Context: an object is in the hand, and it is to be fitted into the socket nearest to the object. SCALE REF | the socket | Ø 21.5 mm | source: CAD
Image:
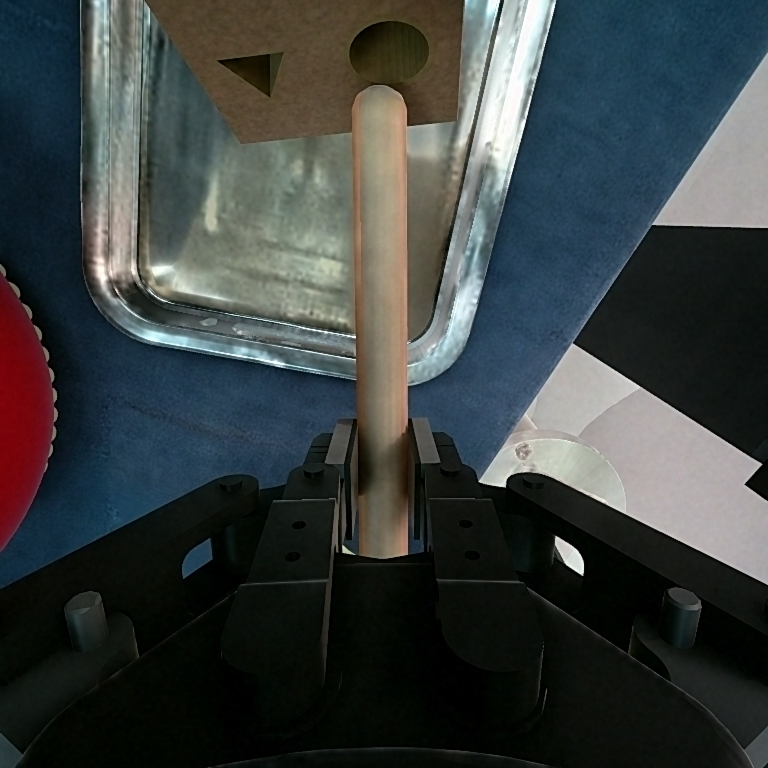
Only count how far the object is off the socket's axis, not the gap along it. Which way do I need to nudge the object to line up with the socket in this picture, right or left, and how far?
Right, 3.2 mm
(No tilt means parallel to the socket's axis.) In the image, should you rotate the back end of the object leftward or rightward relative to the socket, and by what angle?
Rightward, 2°
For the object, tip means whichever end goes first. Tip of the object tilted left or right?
Right
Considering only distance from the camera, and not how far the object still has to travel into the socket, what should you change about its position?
Move it closer to the camera
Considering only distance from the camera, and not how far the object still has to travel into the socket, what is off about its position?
It is too far from the camera
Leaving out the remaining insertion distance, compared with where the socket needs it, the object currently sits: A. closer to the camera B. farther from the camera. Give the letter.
B
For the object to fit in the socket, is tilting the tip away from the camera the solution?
Yes
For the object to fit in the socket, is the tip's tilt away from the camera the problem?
No
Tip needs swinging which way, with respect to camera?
Away from the camera.
